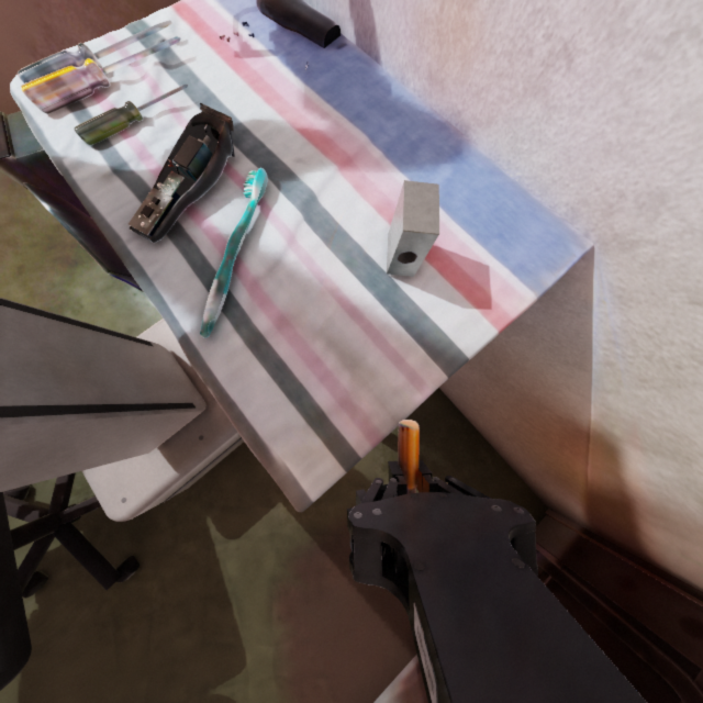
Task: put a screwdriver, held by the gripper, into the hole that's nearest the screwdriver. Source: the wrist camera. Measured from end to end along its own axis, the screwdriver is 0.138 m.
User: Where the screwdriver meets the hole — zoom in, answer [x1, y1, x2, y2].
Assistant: [200, 240, 570, 610]
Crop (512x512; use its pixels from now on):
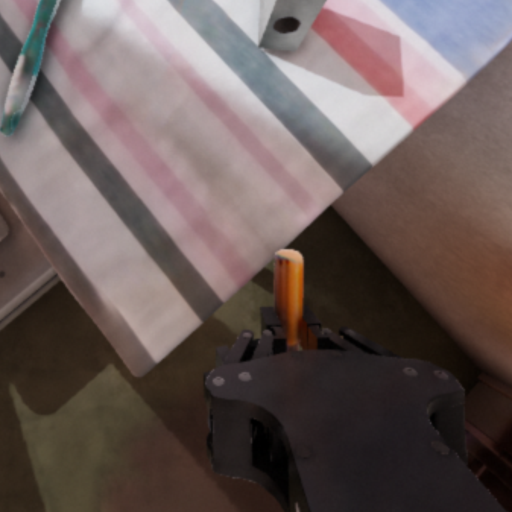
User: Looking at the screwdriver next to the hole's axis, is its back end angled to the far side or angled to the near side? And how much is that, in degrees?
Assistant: far side, 15 degrees
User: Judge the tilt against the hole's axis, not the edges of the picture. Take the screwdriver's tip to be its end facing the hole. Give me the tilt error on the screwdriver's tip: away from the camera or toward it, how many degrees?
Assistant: Toward the camera, 15°
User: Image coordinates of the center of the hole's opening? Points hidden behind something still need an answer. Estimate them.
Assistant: (286,25)
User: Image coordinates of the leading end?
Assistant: (288,251)
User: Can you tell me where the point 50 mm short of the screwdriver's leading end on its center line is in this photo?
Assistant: (288,342)
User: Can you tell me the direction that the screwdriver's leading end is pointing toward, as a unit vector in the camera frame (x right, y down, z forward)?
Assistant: [-0.01, -1.00, -0.04]
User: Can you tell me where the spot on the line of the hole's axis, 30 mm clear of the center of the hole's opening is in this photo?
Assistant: (285,69)
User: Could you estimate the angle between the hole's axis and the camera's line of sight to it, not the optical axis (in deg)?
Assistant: 55 degrees
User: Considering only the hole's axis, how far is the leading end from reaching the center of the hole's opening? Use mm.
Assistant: 135.4 mm
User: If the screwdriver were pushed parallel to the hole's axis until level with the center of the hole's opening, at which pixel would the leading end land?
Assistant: (292,27)
